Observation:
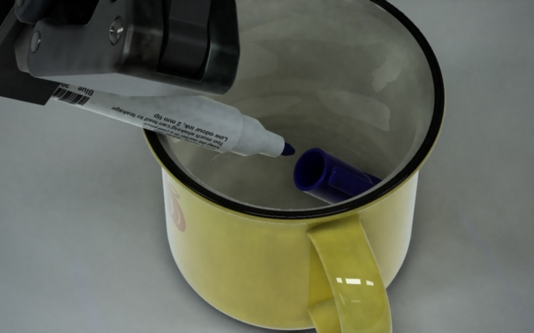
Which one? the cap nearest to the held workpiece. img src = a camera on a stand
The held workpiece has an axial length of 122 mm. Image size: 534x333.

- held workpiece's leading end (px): [294, 152]
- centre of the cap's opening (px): [309, 169]
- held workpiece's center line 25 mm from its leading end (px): [236, 132]
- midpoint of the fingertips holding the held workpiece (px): [6, 65]
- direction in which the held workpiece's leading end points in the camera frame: [0.75, 0.24, 0.61]
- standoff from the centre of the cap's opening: 15.6 mm
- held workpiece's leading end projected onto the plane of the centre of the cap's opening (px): [325, 167]
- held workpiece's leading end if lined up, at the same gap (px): [278, 154]

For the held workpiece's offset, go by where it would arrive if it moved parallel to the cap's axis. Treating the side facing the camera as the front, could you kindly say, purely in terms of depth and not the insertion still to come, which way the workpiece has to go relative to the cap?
Toward the back

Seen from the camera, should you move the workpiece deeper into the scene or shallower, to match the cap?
Deeper

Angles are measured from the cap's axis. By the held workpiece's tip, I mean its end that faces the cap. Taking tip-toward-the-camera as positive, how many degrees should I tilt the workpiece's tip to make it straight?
-3 degrees

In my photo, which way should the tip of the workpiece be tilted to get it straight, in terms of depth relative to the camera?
Away from the camera
